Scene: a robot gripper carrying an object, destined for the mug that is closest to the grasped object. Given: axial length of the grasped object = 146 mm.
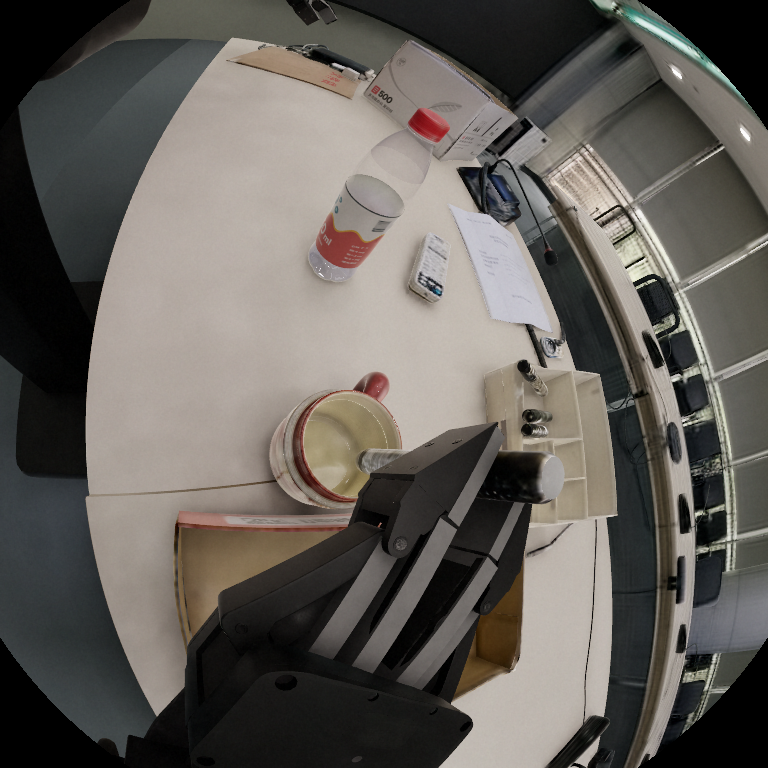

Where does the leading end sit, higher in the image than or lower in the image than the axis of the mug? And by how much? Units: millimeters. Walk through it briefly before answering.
Leading end at [365, 460], mug at [355, 443]
Gap along the axis ≈ 2.5 mm
Pushed straight in, it lands at [363, 461]
Its miss has a component of 18.9 px toward the bottom of the picture
Scale that way ≈ 1.44 px/mm
Offset = 18.9 / 1.44 = 13.1 mm
Answer: Lower, 13.1 mm

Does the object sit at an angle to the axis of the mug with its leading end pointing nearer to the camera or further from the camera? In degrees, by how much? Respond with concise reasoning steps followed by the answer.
Leading end at [365, 460]
50 mm back along its center line: [400, 465]
If it were straight, that would be at [405, 451]
The difference has a component of 7.9 px nearer to the camera
At about 1.53 px/mm, that's 7.9 / 1.53 = 5.2 mm
Its rear end leans asin(5.2 / 50) = 6° that way, so its leading end points further from the camera
Answer: Further, 6°

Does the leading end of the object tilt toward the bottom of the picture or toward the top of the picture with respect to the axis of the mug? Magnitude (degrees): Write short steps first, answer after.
Leading end at [365, 460]
50 mm back along its center line: [400, 465]
If it were straight, that would be at [405, 451]
The difference has a component of 12.4 px toward the bottom of the picture
At about 1.81 px/mm, that's 12.4 / 1.81 = 6.9 mm
Its rear end leans asin(6.9 / 50) = 8° that way, so its leading end points toward the top of the picture
Answer: Up, 8°

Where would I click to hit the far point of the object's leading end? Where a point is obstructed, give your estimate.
[375, 457]

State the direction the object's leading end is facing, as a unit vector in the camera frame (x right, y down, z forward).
[-0.44, 0.17, 0.88]

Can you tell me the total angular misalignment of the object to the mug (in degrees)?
10°
